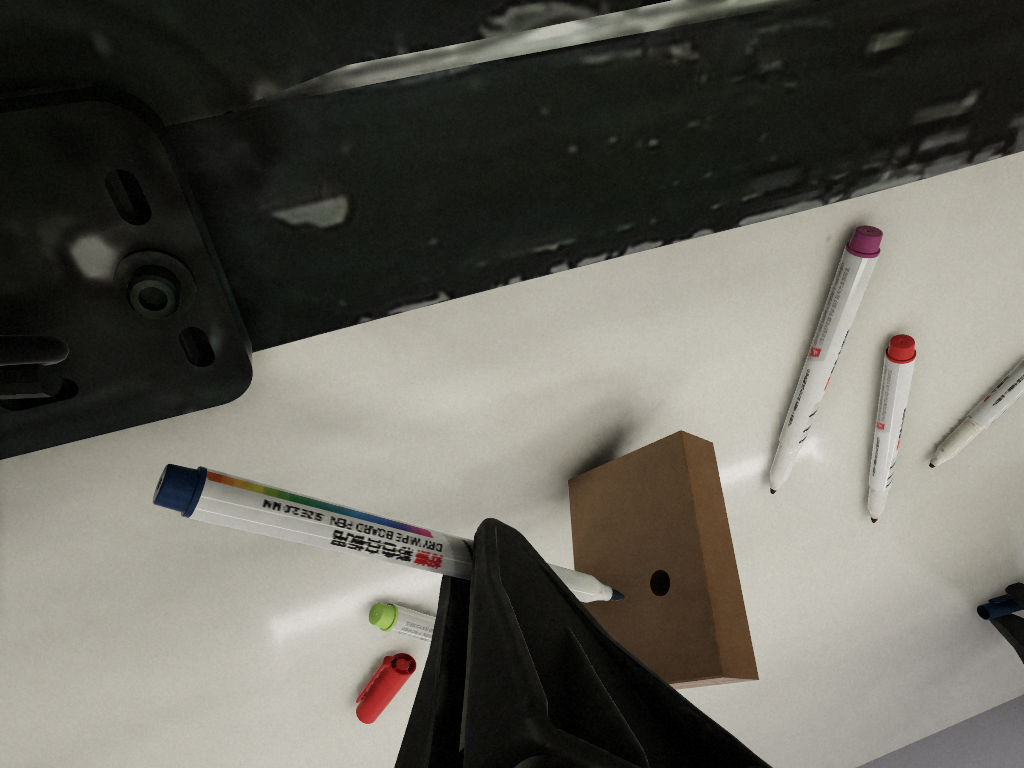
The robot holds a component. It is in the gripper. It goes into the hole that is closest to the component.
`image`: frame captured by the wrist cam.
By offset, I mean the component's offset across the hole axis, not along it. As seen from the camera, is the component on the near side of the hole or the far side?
far
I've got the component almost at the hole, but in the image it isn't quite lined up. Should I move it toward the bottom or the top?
top
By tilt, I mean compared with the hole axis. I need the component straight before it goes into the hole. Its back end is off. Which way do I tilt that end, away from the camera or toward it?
Toward the camera.
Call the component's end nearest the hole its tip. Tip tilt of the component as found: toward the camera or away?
As found, the tip is tilted 3.1° toward the camera.
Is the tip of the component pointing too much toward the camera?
Yes
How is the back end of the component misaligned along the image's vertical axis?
Tilted up
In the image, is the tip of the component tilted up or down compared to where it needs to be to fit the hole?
down
